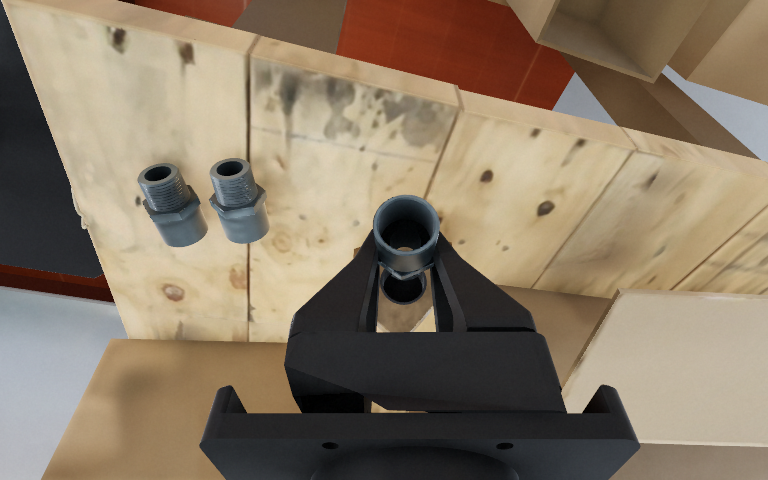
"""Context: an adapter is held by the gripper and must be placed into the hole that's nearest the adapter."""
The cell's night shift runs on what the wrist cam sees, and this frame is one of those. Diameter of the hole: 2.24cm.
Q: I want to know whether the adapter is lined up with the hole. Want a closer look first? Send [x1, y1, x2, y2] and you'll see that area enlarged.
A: [330, 190, 470, 330]
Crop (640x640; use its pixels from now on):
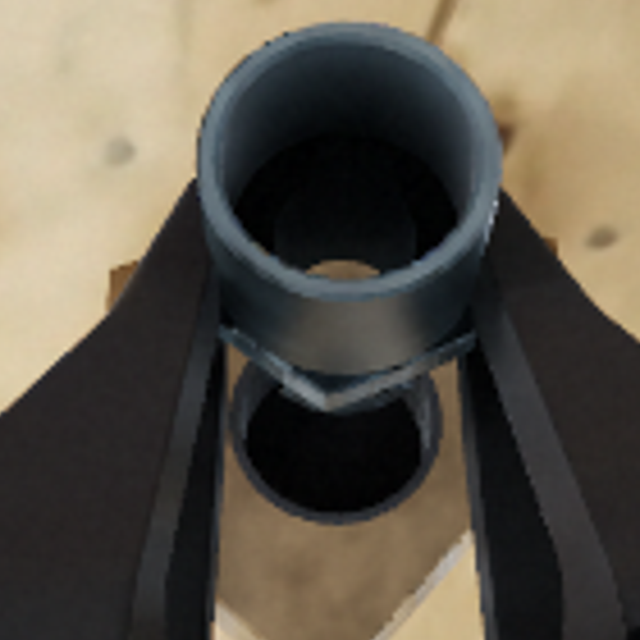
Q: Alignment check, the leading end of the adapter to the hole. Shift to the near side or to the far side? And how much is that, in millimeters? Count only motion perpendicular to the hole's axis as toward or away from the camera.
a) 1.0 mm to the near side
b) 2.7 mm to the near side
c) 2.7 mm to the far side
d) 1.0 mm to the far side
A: b
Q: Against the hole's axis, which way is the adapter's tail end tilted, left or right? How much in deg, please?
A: Left, 1°
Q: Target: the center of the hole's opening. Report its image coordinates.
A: (335, 419)
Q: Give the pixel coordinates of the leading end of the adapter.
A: (341, 320)
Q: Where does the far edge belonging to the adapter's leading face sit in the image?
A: (348, 228)
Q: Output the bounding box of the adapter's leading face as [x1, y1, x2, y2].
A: [242, 227, 441, 415]
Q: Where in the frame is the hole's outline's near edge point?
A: (328, 513)
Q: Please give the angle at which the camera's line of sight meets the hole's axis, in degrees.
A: 15°
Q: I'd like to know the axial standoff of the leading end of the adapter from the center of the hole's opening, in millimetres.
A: 29.2 mm
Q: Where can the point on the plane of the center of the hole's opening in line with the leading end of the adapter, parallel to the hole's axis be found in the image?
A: (335, 397)
